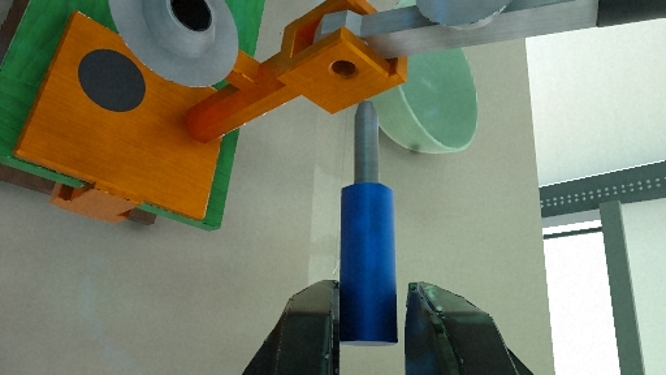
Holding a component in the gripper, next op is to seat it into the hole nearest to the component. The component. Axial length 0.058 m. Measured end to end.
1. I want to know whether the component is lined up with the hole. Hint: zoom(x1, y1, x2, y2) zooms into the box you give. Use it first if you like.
zoom(290, 20, 480, 210)
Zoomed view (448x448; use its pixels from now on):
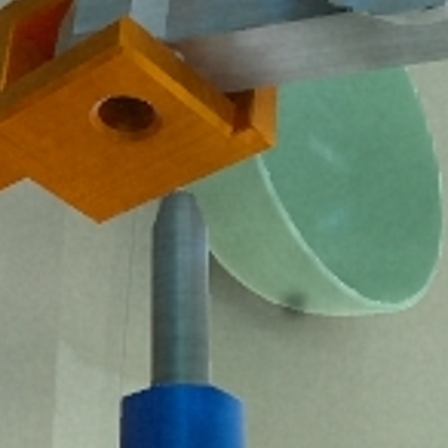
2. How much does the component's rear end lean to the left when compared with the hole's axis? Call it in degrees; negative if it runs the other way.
-5
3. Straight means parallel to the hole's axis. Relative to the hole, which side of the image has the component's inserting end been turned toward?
Left
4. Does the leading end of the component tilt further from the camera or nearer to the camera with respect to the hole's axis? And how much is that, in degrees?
0°
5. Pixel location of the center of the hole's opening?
(126, 118)
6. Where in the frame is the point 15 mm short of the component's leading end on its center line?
(180, 322)
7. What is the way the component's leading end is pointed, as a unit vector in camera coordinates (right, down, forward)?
[0.02, -0.92, 0.39]
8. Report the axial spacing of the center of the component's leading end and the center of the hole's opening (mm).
10 mm
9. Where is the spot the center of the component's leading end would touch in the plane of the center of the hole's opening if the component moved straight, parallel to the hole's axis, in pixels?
(187, 121)
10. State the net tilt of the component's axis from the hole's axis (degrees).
5°
